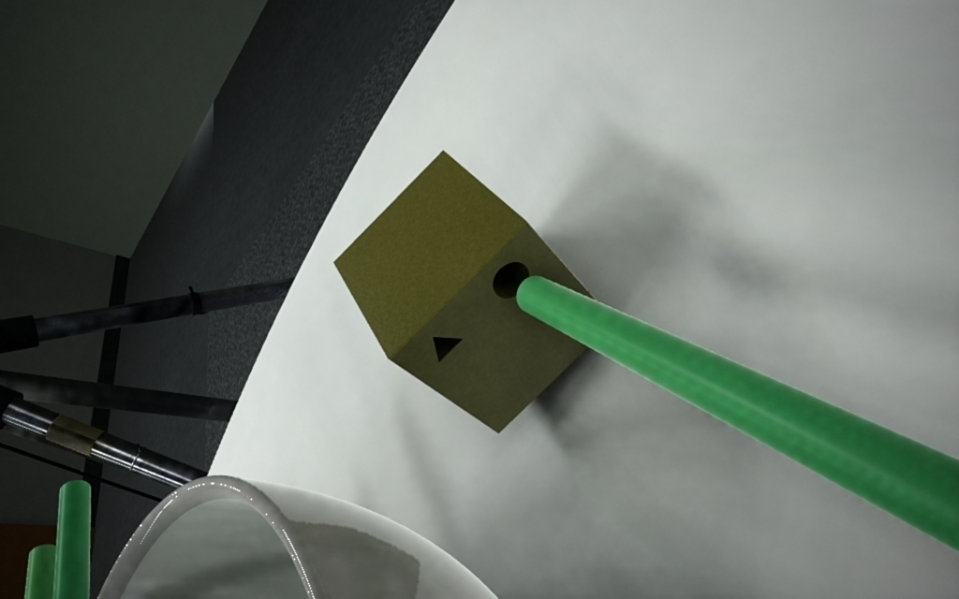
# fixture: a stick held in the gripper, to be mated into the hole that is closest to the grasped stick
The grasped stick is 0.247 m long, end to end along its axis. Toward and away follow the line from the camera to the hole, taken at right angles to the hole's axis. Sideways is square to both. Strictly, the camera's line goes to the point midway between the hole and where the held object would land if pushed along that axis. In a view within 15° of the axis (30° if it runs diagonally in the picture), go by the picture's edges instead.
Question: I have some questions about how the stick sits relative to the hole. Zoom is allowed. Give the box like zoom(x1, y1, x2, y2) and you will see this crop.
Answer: zoom(470, 220, 650, 400)
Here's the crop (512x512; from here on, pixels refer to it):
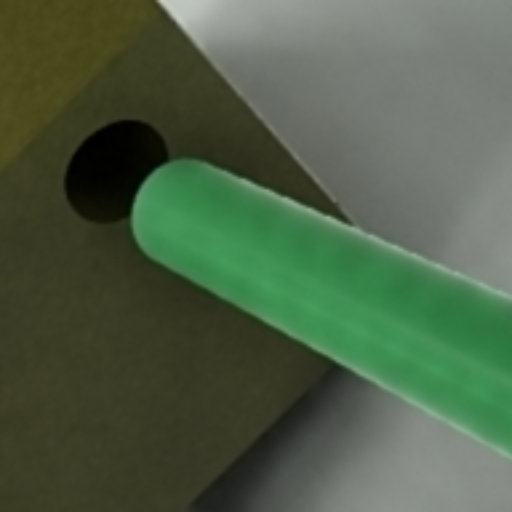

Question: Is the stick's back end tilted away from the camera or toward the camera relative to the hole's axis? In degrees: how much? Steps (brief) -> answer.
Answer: Leading end at [180, 211]
30 mm back along its center line: [427, 336]
If it were straight, that would be at [422, 456]
The difference has a component of 66.5 px toward the camera
At about 10.19 px/mm, that's 66.5 / 10.19 = 6.5 mm
Its back end leans asin(6.5 / 30) = 13° that way, so its leading end points away from the camera
Final answer: Toward, 13°

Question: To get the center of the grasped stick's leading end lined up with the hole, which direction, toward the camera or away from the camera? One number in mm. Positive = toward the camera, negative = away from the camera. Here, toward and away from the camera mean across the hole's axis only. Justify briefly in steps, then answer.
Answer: Leading end at [180, 211], hole at [117, 172]
Gap along the axis ≈ 9.2 mm
Pushed straight in, it lands at [121, 152]
Its miss has a component of 11.3 px toward the camera
Scale that way ≈ 9.68 px/mm
Offset = 11.3 / 9.68 = 1.2 mm
Final answer: -1.2
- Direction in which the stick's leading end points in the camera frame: [-0.41, -0.25, 0.87]
